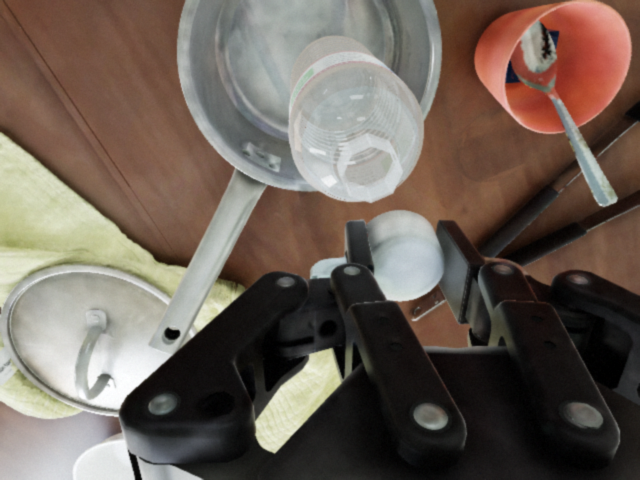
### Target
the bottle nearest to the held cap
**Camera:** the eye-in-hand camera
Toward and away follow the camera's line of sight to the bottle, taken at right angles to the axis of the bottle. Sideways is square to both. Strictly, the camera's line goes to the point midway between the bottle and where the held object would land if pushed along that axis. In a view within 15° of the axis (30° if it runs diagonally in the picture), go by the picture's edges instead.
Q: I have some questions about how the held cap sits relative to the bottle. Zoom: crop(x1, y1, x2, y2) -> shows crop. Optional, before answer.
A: crop(260, 90, 480, 310)
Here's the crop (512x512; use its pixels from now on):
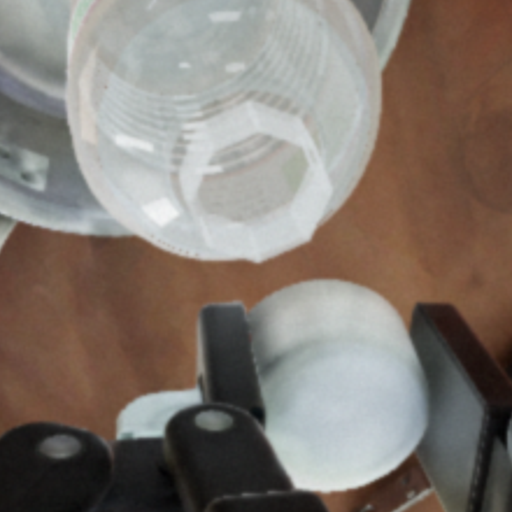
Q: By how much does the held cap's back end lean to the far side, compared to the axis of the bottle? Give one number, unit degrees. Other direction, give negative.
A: 1
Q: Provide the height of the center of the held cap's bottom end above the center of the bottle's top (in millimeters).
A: 16.7
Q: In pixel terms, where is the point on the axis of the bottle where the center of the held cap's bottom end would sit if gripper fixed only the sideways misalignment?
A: (275,236)
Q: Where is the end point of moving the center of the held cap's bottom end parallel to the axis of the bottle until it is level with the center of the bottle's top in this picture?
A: (298,312)
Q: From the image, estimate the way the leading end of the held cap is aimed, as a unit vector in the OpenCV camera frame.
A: [-0.01, -0.52, 0.85]
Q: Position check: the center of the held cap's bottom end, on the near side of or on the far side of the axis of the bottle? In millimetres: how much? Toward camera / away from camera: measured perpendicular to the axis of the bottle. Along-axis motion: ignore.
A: 23.6 mm to the far side
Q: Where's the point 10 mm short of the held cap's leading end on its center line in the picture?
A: (327,394)
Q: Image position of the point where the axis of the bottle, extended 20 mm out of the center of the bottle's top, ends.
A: (278,244)
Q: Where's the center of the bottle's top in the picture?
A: (259,195)
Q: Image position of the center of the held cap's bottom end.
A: (317,360)
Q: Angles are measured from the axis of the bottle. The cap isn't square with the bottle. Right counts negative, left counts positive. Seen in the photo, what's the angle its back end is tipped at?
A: 3°
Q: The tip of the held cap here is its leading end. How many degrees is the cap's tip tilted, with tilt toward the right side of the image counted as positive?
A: 3°
